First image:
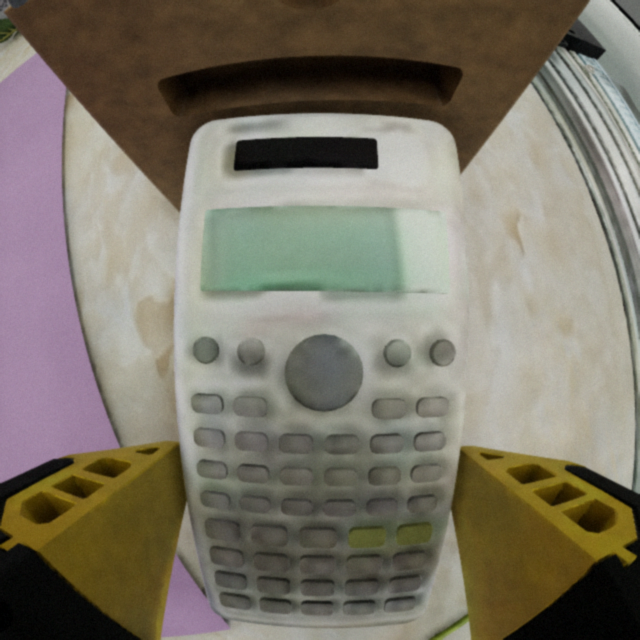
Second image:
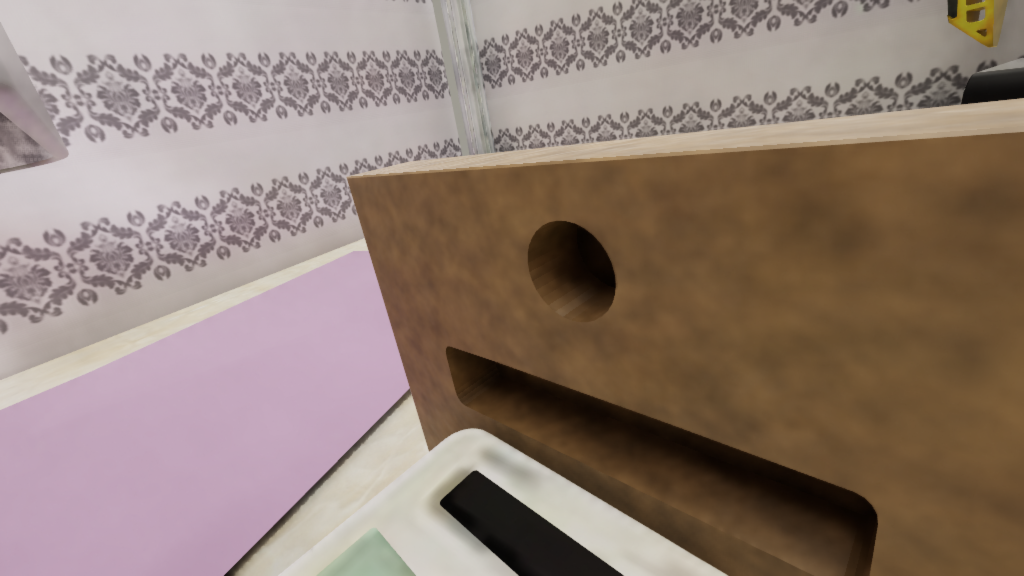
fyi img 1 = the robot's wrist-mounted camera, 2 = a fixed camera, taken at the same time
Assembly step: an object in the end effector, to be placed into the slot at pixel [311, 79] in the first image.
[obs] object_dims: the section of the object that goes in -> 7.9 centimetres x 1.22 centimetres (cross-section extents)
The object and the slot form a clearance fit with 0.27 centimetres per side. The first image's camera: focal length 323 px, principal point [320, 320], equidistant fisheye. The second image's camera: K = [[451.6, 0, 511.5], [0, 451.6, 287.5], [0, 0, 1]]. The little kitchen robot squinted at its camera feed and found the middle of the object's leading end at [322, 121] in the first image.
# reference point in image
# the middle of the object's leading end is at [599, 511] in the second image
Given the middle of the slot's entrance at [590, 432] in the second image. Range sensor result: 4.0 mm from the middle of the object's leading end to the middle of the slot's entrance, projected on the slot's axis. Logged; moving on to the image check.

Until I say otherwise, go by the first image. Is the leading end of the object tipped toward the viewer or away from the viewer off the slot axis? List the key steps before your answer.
Leading end at [322, 121]
50 mm back along its center line: [321, 282]
If it were straight, that would be at [334, 278]
The difference has a component of 4.5 px away from the viewer
At about 0.89 px/mm, that's 4.5 / 0.89 = 5.1 mm
Its back end leans asin(5.1 / 50) = 6° that way, so its leading end points toward the viewer
So: Toward

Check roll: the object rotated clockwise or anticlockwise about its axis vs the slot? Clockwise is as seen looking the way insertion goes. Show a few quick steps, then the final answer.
Across its leading end, its midline runs from [208, 128] to [438, 129]
Matched to the slot, that would run from [207, 127] to [437, 131]
So it's rolled about 2° anticlockwise
So: Anticlockwise

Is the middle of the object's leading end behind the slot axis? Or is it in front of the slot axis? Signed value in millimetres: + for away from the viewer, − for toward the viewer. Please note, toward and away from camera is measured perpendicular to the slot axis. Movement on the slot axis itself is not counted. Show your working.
The first image: leading end at [322, 121], slot at [311, 79]
The second image: leading end at [599, 511], slot at [590, 432]
Let g be the gap along the axis, d the offset away from the first image's camera, and s the offset to the right in the first image
s ≈ 2.3 mm
In the first image it looks 13.5 mm out along the axis: 0.66 g + 0.75 d - 0.01 s = 13.5
In the second image it looks 11.1 mm across the axis (right is positive): 0.65 d + 0.76 s = 11.1
Solving: g = 4.1 mm, d = 14.4 mm
So: 14.4

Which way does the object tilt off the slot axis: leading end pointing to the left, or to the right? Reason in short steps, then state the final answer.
Leading end at [322, 121]
50 mm back along its center line: [321, 282]
If it were straight, that would be at [334, 278]
The difference has a component of 13.6 px to the left
At about 3.93 px/mm, that's 13.6 / 3.93 = 3.5 mm
Its back end leans asin(3.5 / 50) = 4° that way, so its leading end points to the right
So: Right
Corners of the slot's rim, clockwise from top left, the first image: [153, 80], [466, 68], [447, 107], [175, 118]
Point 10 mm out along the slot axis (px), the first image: [312, 103]
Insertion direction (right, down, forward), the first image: [-0.05, -0.99, 0.11]
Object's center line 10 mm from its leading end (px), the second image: [566, 552]
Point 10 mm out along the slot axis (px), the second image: [557, 465]
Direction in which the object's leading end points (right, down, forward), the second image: [0.70, -0.46, 0.55]
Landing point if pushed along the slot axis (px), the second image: [611, 497]
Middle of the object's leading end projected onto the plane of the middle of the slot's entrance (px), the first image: [322, 112]

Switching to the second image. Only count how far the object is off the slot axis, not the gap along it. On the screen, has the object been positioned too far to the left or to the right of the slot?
It has been positioned too far to the right.
